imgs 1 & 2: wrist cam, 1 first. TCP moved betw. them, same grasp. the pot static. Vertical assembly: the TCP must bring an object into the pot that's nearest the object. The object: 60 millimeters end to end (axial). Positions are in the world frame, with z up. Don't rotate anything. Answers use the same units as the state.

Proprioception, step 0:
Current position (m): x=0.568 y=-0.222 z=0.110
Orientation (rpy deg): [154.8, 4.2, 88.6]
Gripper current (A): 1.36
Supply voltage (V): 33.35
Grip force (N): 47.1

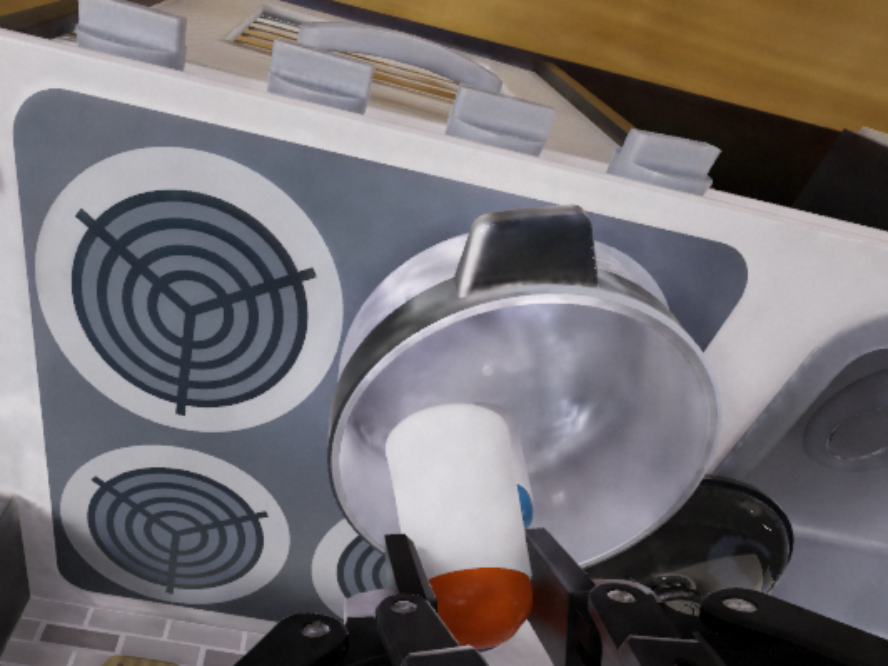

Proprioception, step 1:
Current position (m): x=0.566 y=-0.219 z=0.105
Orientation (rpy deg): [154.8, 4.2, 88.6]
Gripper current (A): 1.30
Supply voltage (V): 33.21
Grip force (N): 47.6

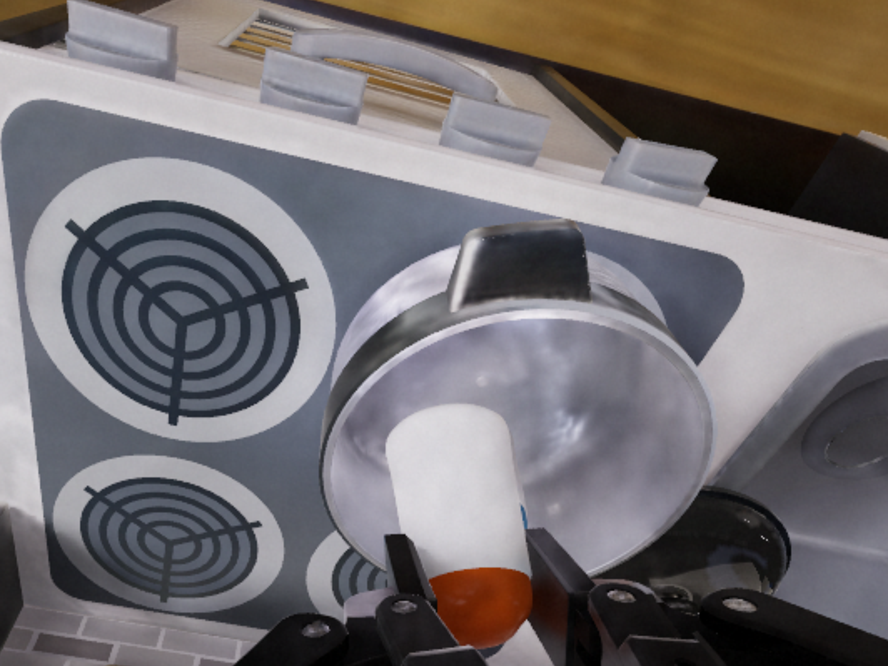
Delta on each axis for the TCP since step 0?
x=-0.002 y=0.003 z=-0.005
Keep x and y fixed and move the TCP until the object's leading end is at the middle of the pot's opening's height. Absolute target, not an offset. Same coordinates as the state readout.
x=0.566 y=-0.219 z=0.094
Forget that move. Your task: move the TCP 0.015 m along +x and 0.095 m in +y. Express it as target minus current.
x=0.015 y=0.095 z=0.000
